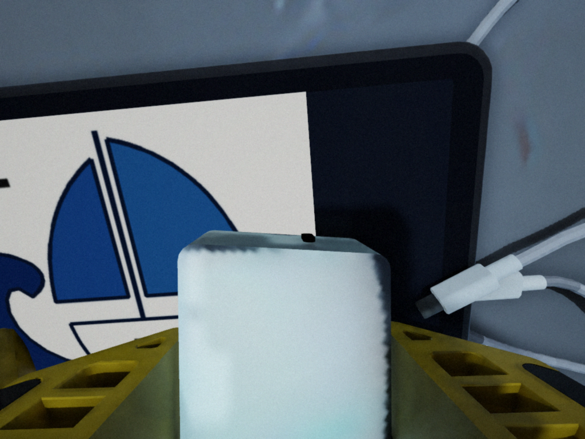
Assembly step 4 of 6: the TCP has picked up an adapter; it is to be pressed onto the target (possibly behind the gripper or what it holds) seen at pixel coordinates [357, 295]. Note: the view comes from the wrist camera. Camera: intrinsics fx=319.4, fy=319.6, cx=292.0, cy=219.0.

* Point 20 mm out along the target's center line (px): (369, 329)
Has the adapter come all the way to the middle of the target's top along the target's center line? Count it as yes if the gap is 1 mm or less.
No
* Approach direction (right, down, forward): [0.00, -0.30, 0.95]
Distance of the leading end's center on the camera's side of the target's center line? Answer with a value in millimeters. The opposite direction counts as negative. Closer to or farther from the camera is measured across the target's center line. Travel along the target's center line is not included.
7.2
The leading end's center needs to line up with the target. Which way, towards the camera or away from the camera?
Away
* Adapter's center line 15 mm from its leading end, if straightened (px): (283, 350)
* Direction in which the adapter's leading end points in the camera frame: [-0.07, -0.10, 0.99]
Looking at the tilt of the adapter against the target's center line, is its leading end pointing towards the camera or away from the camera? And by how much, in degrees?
11 degrees away
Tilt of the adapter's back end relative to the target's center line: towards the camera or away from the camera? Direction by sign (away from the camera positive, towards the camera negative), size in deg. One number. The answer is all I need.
-11
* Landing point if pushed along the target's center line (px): (286, 289)
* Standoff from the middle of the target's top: 17.9 mm
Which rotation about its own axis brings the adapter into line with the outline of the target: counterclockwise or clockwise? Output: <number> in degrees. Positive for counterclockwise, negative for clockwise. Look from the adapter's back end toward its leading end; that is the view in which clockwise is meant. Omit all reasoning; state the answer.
7
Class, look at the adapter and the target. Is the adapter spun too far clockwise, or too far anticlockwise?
clockwise
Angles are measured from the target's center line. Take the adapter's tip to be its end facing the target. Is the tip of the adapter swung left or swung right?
It's swung left.
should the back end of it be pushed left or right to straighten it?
left
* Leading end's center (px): (284, 317)
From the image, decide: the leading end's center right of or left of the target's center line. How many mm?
25.5 mm left
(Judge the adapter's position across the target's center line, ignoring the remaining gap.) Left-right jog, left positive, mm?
-25.5 mm
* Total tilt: 13 degrees
